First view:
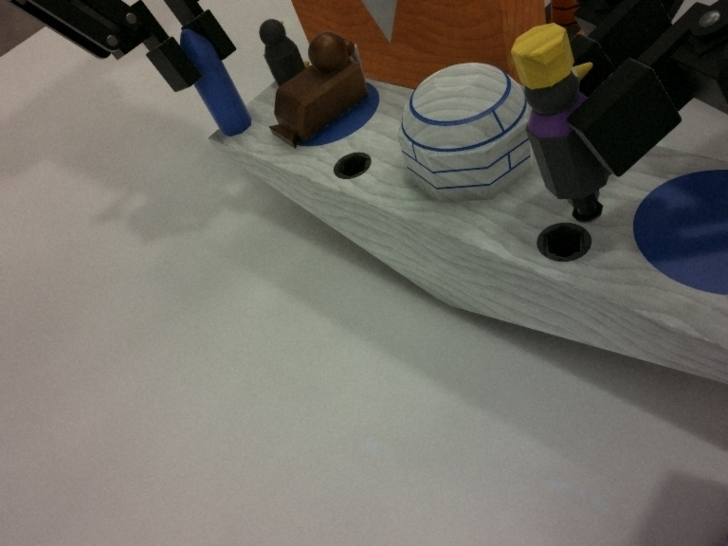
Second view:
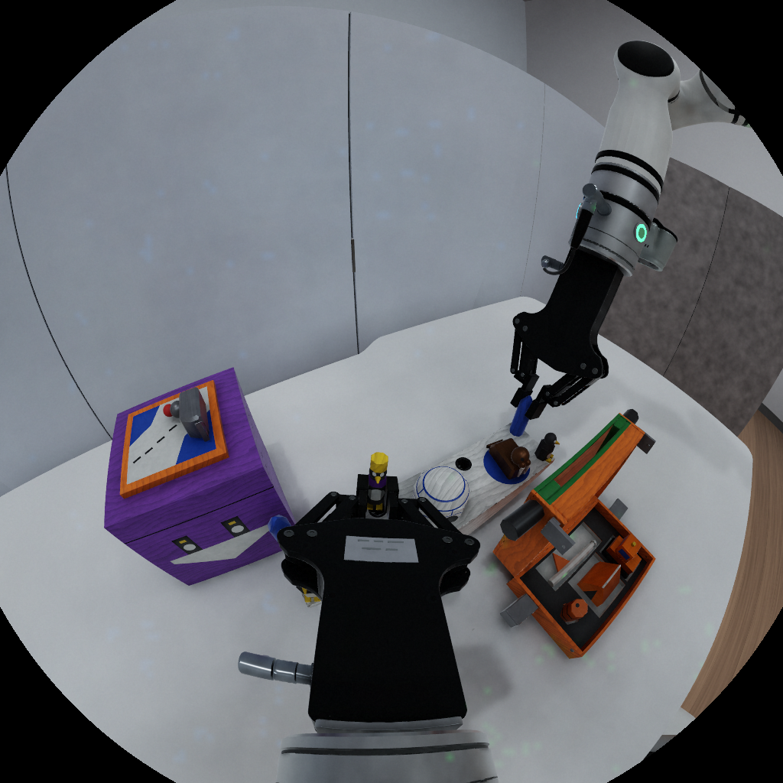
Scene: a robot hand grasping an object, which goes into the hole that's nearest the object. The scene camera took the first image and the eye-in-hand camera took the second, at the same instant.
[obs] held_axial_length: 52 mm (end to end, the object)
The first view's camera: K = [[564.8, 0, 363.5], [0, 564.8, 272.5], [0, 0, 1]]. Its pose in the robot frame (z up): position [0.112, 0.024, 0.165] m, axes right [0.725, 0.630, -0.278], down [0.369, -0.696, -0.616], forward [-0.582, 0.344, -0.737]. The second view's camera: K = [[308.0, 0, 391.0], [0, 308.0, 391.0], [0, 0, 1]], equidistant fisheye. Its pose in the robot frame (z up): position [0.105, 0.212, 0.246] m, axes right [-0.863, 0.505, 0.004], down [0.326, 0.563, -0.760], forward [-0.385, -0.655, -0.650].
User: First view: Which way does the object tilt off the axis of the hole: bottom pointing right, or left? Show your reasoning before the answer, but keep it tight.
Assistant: Bottom at [589, 216]
50 mm back along its center line: [539, 46]
If it were straight, that would be at [593, 34]
The difference has a component of 54.6 px left
At about 5.54 px/mm, that's 54.6 / 5.54 = 9.9 mm
Its back end leans asin(9.9 / 50) = 11° that way, so its bottom points right
Answer: right
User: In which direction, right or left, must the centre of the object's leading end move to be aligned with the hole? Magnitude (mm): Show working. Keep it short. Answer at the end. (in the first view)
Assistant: Bottom at [589, 216], hole at [563, 241]
Gap along the axis ≈ 8.9 mm
Pushed straight in, it lands at [588, 239]
Its miss has a component of 25.0 px right
Scale that way ≈ 3.98 px/mm
Offset = 25.0 / 3.98 = 6.3 mm
Answer: left, 6.3 mm
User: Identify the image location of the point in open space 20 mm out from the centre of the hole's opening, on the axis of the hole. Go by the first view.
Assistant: [562, 187]
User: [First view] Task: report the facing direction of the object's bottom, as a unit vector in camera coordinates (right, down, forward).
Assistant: [0.46, 0.61, 0.65]
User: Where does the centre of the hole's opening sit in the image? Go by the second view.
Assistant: [377, 509]
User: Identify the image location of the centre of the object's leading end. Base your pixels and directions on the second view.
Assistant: [373, 510]
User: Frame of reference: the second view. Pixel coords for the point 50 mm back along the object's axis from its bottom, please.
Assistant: [379, 459]
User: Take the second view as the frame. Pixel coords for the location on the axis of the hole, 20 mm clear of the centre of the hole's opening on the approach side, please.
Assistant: [376, 495]
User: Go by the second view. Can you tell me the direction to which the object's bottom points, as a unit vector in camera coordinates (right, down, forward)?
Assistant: [-0.11, 0.85, 0.51]
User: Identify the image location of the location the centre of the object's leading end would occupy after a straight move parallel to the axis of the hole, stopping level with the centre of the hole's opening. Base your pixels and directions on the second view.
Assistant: [373, 515]
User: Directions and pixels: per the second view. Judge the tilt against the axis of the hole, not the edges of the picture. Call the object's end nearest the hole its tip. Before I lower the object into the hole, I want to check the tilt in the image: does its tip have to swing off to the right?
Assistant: Yes
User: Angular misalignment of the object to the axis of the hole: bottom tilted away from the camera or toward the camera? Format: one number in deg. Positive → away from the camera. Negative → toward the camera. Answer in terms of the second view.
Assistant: -9
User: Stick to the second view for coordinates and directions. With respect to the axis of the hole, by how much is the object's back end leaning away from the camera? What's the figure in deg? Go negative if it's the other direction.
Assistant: 9
